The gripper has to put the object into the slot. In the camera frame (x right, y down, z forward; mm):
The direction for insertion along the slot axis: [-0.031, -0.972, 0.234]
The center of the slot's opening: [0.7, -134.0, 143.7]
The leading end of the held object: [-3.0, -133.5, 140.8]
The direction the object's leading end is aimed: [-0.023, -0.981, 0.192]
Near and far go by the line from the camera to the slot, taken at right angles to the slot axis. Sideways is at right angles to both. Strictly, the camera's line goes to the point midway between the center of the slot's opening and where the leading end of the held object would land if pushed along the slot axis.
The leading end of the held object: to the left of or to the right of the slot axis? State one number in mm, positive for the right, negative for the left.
-3.6

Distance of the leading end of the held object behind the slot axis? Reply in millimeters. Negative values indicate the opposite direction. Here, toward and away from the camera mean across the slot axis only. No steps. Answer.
-2.9

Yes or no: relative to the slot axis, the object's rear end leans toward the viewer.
no

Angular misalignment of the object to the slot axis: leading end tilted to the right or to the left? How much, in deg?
right, 0.5 deg
